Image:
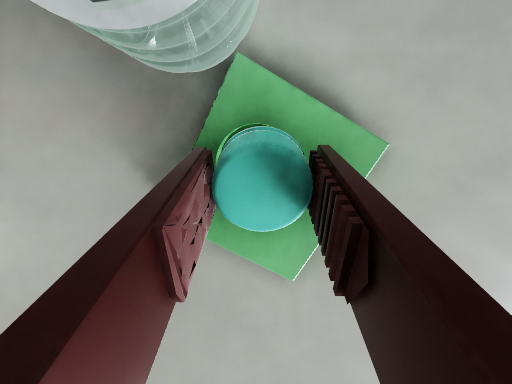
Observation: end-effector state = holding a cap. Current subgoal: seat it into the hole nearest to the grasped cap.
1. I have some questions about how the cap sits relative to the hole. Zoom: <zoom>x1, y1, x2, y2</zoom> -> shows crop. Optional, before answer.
<zoom>170, 90, 330, 250</zoom>
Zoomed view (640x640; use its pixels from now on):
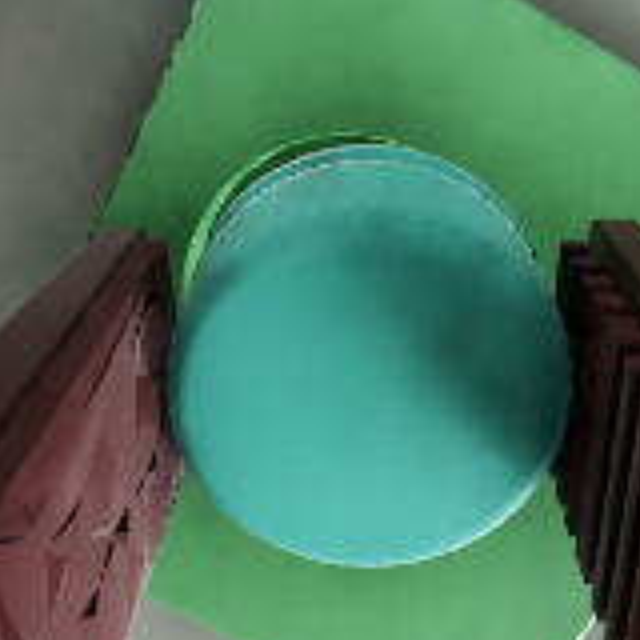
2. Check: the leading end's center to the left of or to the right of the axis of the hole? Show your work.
Leading end at (367,323), hole at (344,303)
Gap along the axis ≈ 10.3 mm
Pushed straight in, it lands at (366,304)
Its miss has a component of 21.6 px to the right
Scale that way ≈ 9.46 px/mm
Offset = 21.6 / 9.46 = 2.3 mm
Final answer: right
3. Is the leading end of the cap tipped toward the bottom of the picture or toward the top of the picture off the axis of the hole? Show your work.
Leading end at (367,323)
10 mm back along its center line: (368,371)
If it were straight, that would be at (368,345)
The difference has a component of 27.1 px toward the bottom of the picture
At about 11.6 px/mm, that's 27.1 / 11.6 = 2.3 mm
Its rear end leans asin(2.3 / 10) = 13° that way, so its leading end points toward the top of the picture
Final answer: up
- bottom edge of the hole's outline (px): (344,457)
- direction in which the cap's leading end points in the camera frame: [0.01, -0.50, 0.87]
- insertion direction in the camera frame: [0.02, -0.28, 0.96]
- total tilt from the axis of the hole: 14°
